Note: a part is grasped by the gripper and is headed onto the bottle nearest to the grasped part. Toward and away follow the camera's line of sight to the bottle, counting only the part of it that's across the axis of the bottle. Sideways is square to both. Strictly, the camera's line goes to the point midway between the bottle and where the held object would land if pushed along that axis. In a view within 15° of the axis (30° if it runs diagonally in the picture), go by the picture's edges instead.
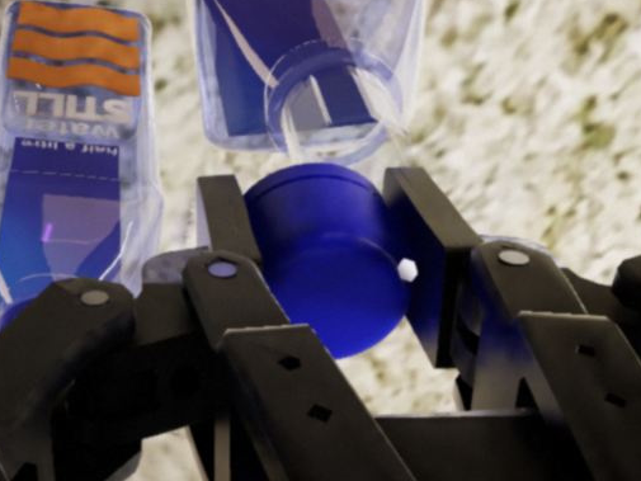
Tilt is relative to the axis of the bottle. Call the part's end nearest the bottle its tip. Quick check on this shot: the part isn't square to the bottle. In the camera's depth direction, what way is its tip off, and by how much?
Away from the camera, 2°
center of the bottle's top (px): (354, 163)
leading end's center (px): (307, 229)
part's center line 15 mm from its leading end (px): (321, 279)
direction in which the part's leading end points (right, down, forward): [-0.04, -0.55, 0.83]
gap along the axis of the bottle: 19.4 mm
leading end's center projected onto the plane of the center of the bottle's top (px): (291, 173)
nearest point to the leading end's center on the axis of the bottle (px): (376, 219)
